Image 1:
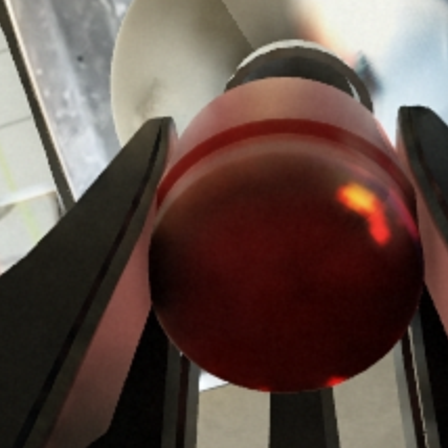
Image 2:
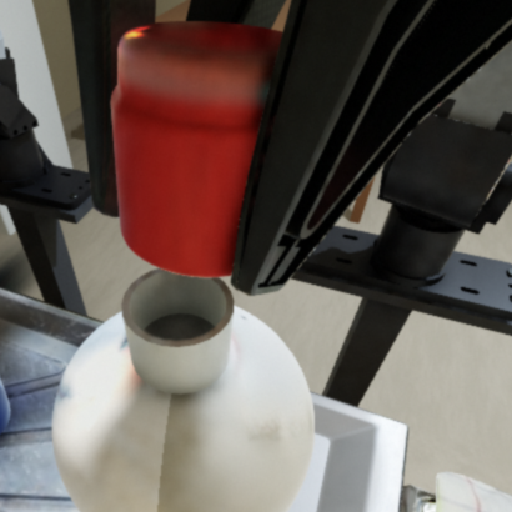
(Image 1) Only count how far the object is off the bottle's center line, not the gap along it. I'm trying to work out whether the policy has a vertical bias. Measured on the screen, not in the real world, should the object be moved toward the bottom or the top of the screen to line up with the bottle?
Top

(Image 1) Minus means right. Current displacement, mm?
1.6 mm

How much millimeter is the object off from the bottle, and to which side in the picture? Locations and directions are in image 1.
1.6 mm to the left

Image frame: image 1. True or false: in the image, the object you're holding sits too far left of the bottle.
True

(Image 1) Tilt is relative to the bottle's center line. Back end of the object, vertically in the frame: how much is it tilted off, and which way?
6°, down
